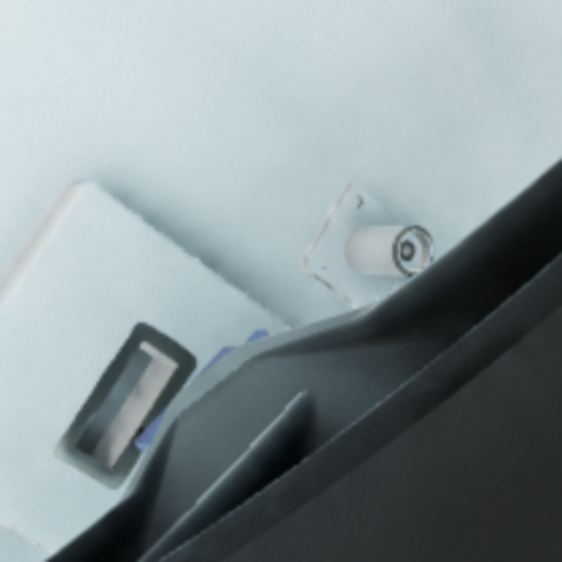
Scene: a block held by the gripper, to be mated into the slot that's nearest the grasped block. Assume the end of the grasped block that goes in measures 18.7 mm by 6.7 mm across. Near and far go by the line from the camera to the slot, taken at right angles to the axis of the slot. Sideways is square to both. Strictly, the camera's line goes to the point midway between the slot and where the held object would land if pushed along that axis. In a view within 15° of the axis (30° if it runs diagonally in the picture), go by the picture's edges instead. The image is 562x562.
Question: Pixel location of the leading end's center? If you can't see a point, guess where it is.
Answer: (195, 410)
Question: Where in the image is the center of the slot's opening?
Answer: (128, 405)
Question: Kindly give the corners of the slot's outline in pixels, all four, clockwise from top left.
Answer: (143, 339), (181, 364), (112, 471), (73, 447)
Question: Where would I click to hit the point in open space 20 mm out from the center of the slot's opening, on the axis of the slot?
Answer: (181, 428)
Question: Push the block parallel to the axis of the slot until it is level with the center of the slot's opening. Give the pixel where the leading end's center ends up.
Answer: (147, 392)
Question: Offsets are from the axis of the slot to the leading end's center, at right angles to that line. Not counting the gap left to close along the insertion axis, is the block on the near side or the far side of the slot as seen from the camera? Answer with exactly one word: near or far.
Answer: far
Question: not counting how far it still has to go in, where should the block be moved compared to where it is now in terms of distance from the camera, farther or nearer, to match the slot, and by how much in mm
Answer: nearer, 2.1 mm
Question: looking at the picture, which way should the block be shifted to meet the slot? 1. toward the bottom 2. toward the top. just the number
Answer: 1
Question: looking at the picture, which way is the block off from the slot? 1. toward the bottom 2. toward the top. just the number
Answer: 2
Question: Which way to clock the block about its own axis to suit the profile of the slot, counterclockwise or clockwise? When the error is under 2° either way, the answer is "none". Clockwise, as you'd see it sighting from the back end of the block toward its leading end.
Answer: counterclockwise
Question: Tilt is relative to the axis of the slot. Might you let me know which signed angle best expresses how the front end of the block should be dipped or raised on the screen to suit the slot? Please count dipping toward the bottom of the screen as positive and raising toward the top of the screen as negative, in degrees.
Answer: -6°
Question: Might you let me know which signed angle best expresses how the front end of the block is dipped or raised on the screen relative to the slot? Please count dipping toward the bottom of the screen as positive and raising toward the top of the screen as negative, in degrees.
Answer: +6°
